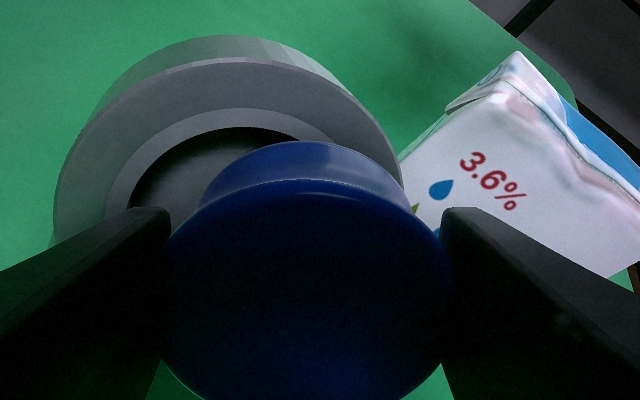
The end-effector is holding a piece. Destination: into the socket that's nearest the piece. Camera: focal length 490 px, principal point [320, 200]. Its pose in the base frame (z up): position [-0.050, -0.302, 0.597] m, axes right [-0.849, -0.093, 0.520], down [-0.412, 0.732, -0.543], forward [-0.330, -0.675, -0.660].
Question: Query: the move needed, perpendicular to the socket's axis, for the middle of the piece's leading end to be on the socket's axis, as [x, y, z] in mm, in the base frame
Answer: [9.2, 3.6, -5.5]
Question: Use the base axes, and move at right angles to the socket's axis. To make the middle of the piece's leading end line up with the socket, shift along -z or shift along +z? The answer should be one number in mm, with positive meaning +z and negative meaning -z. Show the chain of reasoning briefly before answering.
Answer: Move right ≈ -11.3 mm, along [-0.75, -0.34, 0.56]
Move to the far side ≈ -1.1 mm, along [-0.65, 0.27, -0.71]
z: -11.3 × 0.56 + -1.1 × -0.71 = -5.5 mm
So: -5.5
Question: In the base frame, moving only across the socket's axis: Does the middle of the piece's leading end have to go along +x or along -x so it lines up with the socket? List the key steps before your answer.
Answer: Move right ≈ -11.3 mm, along [-0.75, -0.34, 0.56]
Move to the far side ≈ -1.1 mm, along [-0.65, 0.27, -0.71]
x: -11.3 × -0.75 + -1.1 × -0.65 = 9.2 mm
So: +x
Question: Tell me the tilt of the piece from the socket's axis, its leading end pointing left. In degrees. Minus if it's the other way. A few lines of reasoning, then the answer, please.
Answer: Leading end at [304, 242]
20 mm back along its center line: [304, 313]
If it were straight, that would be at [328, 310]
The difference has a component of 24.4 px left
At about 6.34 px/mm, that's 24.4 / 6.34 = 3.8 mm
Its rear end leans asin(3.8 / 20) = 11° that way, so its leading end points right
So: -11
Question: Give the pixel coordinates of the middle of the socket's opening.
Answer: [242, 233]
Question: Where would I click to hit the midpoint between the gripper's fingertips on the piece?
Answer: [304, 251]
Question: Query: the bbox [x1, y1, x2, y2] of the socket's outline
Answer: [124, 127, 350, 319]
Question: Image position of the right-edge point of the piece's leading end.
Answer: [414, 225]
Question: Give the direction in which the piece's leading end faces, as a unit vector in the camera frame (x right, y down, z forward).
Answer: [-0.02, -0.49, 0.87]
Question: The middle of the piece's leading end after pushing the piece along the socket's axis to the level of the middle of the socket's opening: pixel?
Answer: [298, 223]
